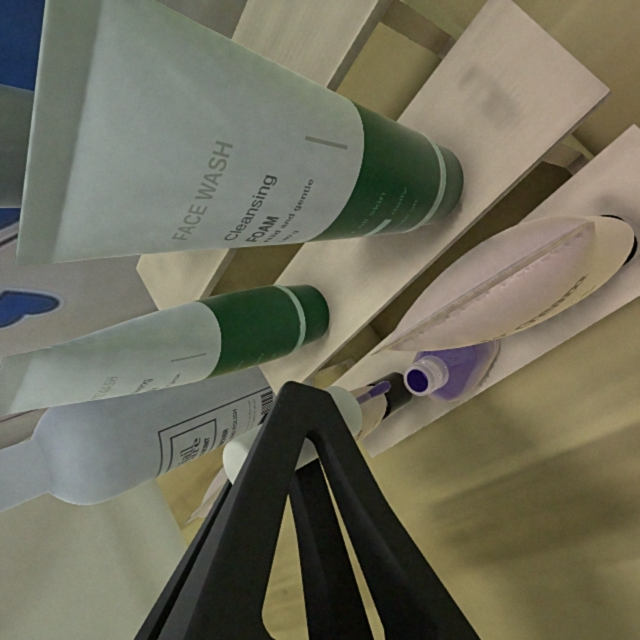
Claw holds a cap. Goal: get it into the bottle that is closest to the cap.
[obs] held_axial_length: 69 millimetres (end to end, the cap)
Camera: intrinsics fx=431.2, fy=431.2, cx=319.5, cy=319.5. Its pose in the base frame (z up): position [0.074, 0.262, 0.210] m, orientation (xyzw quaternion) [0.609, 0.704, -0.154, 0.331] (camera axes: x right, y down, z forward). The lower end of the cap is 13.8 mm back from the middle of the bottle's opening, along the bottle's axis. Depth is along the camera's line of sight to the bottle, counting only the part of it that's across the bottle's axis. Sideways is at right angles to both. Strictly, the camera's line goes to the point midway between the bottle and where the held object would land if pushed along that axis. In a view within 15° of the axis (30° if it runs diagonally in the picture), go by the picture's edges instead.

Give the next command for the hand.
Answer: Shift the cap 4.1 mm down in the image and 2.6 mm towards the camera. Then push it straight in.
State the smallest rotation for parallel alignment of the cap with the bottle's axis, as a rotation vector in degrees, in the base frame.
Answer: [0, 0, 0]
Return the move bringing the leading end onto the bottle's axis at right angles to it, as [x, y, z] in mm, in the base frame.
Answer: [1.2, 4.7, 0.0]
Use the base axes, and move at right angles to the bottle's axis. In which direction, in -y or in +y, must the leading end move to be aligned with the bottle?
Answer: +y
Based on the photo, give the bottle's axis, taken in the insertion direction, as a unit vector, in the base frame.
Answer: [0.00, 0.00, -1.00]
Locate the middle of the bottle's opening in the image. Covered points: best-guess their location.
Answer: (417, 381)
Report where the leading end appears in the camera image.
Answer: (387, 385)
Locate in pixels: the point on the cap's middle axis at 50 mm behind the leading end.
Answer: (291, 439)
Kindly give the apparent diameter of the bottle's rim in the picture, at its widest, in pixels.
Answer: 24 px
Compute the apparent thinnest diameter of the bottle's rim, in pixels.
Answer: 20 px
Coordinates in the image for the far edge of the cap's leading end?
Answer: (383, 387)
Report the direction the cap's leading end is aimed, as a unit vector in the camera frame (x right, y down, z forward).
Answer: [0.65, -0.19, 0.73]
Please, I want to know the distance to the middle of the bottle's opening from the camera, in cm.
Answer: 17.0 cm
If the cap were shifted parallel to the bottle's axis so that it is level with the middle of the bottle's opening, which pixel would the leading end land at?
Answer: (406, 374)
